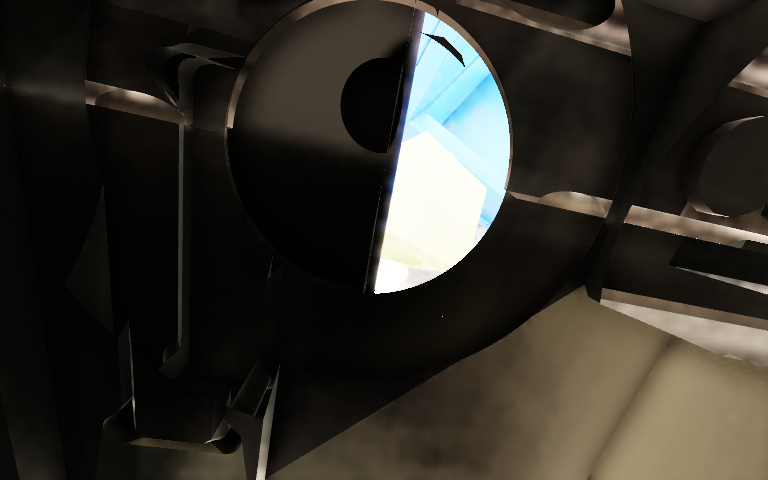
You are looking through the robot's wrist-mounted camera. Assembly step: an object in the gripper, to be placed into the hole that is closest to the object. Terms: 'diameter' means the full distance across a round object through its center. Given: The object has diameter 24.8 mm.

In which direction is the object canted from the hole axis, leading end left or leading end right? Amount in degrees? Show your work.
Leading end at (382, 265)
10 mm back along its center line: (379, 286)
If it were straight, that would be at (375, 286)
The difference has a component of 3.8 px right
At about 2.2 px/mm, that's 3.8 / 2.2 = 1.7 mm
Its rear end leans asin(1.7 / 10) = 10° that way, so its leading end points left
Final answer: 10 degrees left

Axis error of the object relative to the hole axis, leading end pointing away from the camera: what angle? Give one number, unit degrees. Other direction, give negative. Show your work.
If it were straight, the object would be seen about 81° from end-on
It's seen about 76° from end-on
Its rear end leans 81 - 76 = 5° closer to the camera, so its leading end points farther from the camera
Final answer: 5

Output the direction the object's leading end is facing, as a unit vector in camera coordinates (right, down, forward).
[0.15, -0.93, 0.33]

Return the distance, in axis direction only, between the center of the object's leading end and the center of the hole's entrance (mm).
6.3

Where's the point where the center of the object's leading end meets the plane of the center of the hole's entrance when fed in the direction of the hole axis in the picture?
(386, 252)
